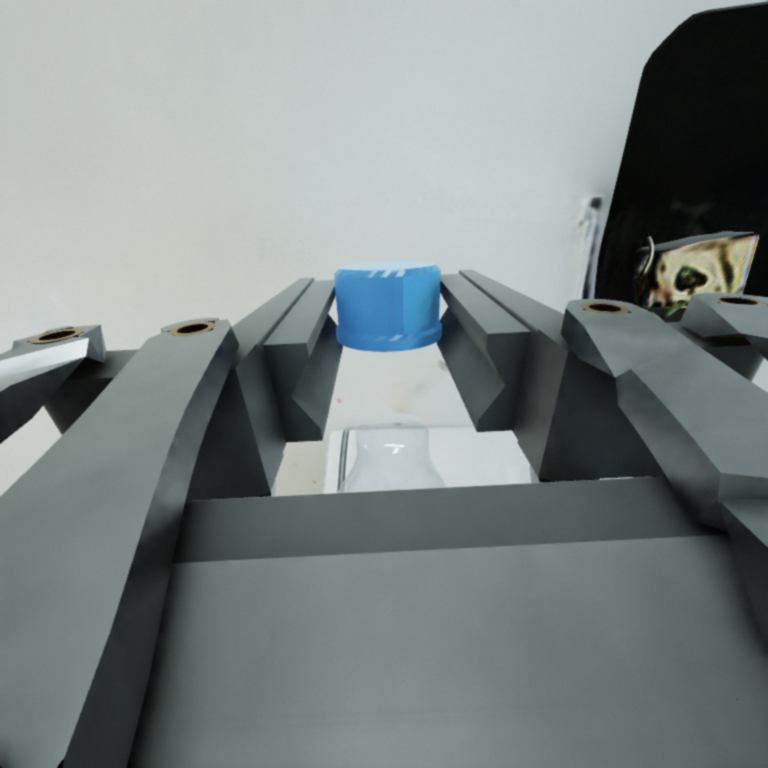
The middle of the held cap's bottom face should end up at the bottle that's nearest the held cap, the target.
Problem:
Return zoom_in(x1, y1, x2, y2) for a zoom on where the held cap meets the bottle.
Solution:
zoom_in(270, 250, 550, 530)
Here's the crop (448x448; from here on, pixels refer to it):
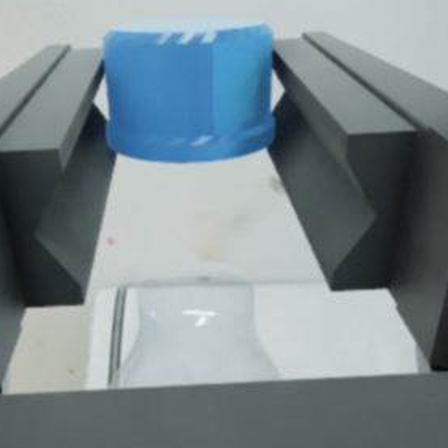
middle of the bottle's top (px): (195, 289)
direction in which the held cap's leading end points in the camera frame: [0.04, 0.91, 0.41]
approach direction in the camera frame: [0.04, 0.91, 0.42]
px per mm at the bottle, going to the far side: 2.5
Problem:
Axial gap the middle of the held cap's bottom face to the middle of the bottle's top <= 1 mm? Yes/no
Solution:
no
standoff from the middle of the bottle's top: 33.9 mm
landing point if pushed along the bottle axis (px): (195, 283)
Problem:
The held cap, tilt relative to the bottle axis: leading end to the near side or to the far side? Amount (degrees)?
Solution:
0°
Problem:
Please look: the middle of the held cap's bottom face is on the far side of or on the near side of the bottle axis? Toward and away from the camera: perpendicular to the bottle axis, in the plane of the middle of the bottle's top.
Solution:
far side
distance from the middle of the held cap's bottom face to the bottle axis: 2.4 mm
